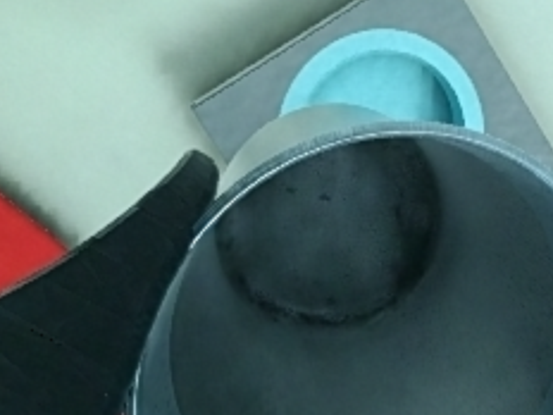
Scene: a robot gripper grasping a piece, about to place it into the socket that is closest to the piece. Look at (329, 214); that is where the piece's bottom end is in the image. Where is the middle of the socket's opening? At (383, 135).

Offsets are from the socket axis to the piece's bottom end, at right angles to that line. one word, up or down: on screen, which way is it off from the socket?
down
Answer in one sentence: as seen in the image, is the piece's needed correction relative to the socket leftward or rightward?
Its needed correction is rightward.
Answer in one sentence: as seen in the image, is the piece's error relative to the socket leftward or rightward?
Its error is leftward.
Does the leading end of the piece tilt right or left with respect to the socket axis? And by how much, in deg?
1.4 degrees right
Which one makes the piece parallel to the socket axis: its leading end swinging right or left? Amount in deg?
1.4 degrees left
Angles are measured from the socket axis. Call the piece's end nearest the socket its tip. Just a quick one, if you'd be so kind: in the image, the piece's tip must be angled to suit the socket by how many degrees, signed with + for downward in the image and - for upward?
+2.8°
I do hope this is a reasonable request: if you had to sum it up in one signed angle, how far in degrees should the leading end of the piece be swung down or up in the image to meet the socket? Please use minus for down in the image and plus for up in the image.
-2.8°
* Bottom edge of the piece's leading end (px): (328, 323)
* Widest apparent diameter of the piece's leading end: 223 px
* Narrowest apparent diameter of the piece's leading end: 209 px
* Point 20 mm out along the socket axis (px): (397, 144)
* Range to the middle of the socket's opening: 26.0 cm
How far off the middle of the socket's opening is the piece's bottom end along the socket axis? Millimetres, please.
Hard to tell at this size: probably 59 to 86 mm. A closer look would settle it.
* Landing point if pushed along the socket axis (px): (297, 160)
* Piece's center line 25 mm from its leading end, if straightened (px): (346, 244)
